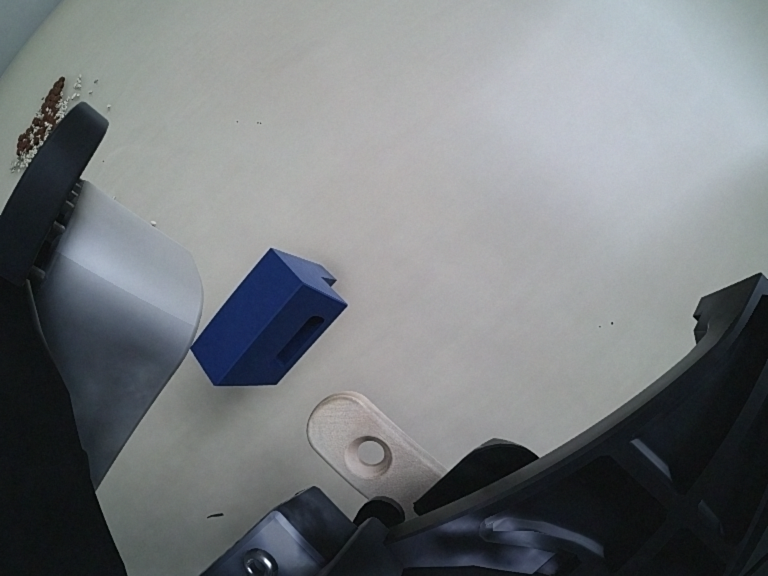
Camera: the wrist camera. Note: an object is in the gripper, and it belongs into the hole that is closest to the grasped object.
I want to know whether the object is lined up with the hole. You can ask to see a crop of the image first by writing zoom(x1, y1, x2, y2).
zoom(180, 290, 440, 550)
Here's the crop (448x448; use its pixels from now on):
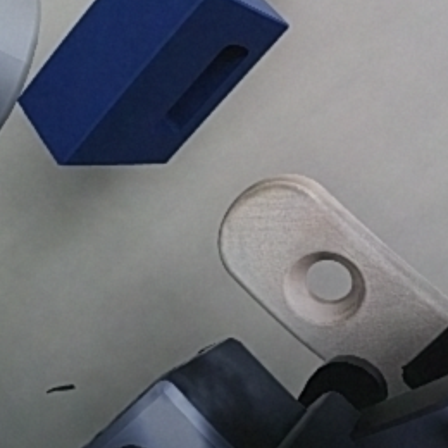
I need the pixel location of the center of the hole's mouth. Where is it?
[200, 91]
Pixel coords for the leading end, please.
[239, 195]
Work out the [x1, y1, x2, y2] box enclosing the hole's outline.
[147, 42, 252, 135]
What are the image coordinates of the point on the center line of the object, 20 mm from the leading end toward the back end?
[316, 268]
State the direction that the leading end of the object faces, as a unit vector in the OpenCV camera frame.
[-0.72, -0.67, 0.17]
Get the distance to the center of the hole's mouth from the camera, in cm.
12.8 cm
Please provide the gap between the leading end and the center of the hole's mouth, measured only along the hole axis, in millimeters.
20.9
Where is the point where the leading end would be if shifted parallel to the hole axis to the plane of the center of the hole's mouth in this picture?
[172, 117]
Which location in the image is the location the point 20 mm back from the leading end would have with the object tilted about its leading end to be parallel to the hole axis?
[311, 273]
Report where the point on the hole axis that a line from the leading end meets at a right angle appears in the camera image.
[268, 168]
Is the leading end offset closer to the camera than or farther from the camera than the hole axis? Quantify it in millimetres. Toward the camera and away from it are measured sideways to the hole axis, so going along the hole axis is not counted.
0.8 mm farther
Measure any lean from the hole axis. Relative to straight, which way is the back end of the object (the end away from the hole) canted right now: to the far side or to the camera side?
Far side
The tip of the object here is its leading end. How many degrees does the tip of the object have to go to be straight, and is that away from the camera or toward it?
9°, away from the camera
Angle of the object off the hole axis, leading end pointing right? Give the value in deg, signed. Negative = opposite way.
-3
